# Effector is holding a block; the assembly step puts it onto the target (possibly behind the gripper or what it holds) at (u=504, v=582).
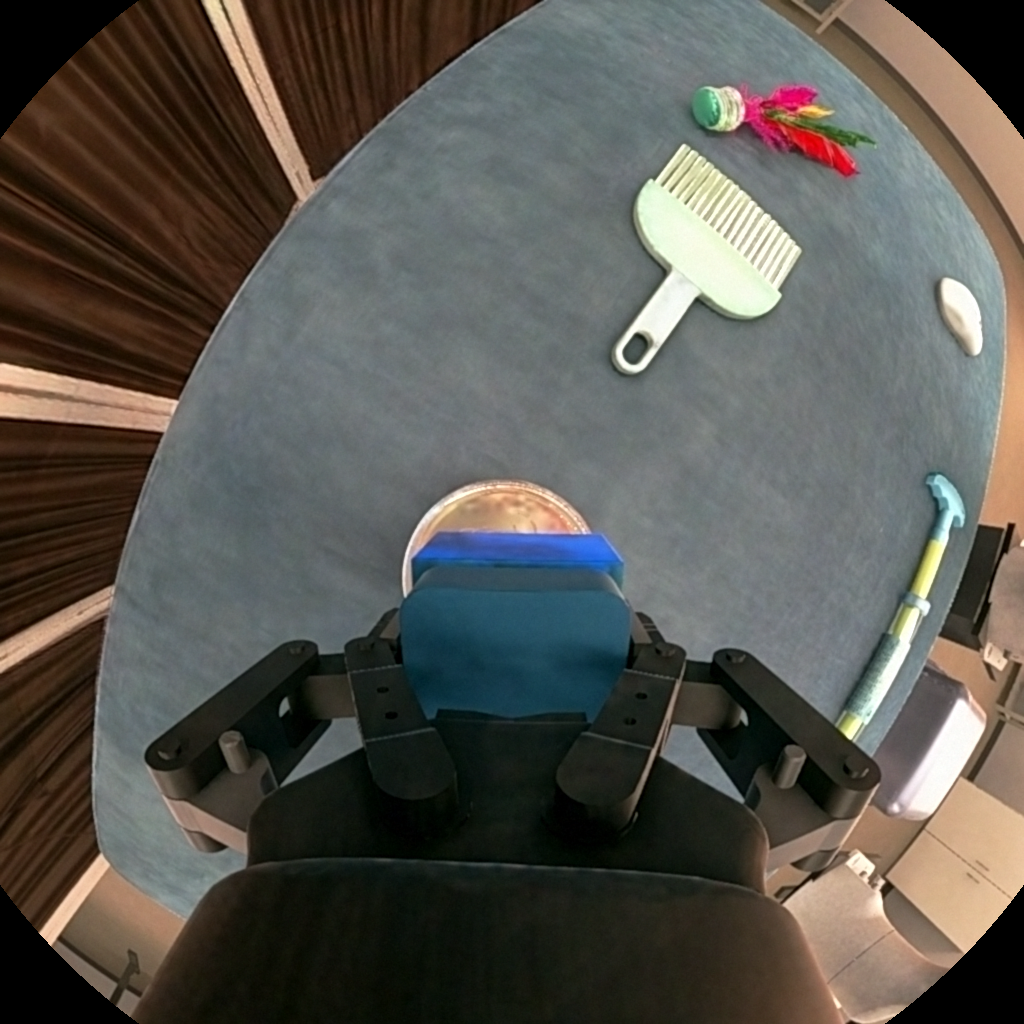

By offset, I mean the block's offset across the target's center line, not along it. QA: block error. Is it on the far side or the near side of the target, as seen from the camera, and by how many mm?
Far side, 9.7 mm
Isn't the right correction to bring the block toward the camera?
Yes
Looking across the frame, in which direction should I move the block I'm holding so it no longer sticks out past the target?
To the left.
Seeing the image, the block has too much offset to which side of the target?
The right
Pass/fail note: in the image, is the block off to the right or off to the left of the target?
Off to the right
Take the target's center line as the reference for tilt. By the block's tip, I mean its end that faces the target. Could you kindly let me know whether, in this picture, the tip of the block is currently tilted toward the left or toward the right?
The tip is tilted toward the right.
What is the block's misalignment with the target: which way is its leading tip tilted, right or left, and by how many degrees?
Right, 9 degrees
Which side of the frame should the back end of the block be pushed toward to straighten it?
Right
